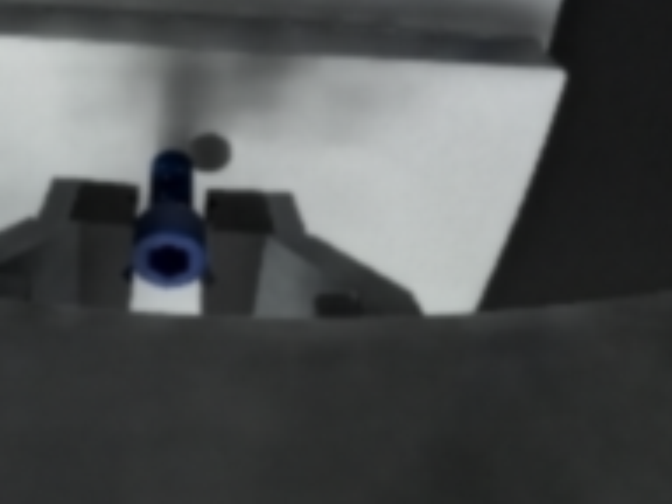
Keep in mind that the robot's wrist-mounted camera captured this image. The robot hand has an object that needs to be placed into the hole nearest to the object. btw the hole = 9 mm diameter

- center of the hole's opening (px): [209, 153]
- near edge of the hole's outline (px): [208, 134]
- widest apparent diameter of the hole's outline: 45 px
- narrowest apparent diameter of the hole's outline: 38 px
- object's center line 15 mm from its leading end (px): [170, 211]
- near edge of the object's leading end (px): [171, 147]
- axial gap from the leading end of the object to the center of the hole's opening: 2.1 mm
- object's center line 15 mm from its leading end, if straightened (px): [171, 212]
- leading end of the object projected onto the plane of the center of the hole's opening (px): [172, 159]
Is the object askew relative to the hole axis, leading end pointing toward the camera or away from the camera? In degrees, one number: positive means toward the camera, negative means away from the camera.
-1
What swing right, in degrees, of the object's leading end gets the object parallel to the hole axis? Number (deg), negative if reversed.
-1
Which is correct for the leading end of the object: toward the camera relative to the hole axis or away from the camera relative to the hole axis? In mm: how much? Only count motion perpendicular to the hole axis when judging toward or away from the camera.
1.0 mm away
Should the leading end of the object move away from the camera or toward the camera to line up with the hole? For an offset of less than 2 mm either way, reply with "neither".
neither
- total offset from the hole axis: 7.4 mm
